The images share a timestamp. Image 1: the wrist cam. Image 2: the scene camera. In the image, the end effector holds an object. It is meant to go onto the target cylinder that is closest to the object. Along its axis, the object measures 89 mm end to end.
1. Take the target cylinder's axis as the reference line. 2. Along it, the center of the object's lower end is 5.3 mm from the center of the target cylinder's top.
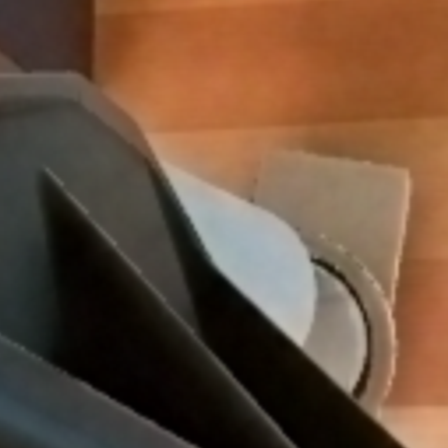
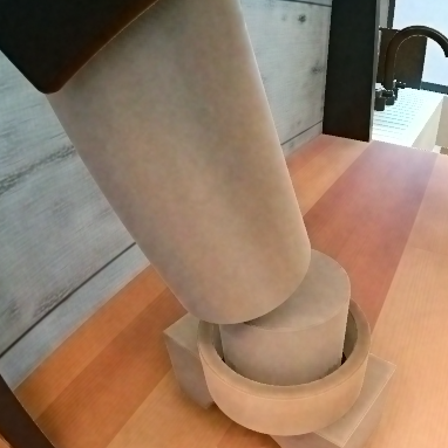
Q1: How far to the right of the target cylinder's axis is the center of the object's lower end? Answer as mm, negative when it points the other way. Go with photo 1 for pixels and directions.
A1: -4.7

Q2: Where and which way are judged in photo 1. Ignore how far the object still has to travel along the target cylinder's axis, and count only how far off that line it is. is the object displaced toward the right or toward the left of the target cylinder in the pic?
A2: toward the left

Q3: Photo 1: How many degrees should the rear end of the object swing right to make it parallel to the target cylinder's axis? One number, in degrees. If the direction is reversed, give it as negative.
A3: 19

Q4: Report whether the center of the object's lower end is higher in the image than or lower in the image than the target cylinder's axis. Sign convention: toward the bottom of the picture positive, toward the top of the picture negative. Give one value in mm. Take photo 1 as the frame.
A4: -6.9

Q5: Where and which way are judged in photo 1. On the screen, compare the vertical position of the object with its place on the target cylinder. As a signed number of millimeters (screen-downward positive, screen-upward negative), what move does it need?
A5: +6.9 mm

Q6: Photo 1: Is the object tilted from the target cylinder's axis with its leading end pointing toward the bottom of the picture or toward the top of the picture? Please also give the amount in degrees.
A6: down, 7°

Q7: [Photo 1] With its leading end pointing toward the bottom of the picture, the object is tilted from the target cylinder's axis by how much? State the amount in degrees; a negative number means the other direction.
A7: 7
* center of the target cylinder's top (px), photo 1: [267, 343]
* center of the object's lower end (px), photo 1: [233, 298]
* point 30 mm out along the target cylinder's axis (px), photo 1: [236, 349]
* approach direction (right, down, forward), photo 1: [0.13, 0.31, 0.94]
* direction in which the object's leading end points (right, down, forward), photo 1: [0.43, 0.40, 0.81]
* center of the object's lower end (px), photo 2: [240, 263]
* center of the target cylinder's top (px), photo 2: [282, 280]
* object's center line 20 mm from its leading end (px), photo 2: [202, 186]
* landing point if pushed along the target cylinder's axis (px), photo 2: [242, 283]
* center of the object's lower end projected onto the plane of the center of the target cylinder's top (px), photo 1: [238, 299]

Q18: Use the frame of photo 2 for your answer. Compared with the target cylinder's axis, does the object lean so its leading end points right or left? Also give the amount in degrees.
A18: right, 16°

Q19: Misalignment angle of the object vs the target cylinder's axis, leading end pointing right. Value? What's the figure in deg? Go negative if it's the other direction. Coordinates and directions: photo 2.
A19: 16
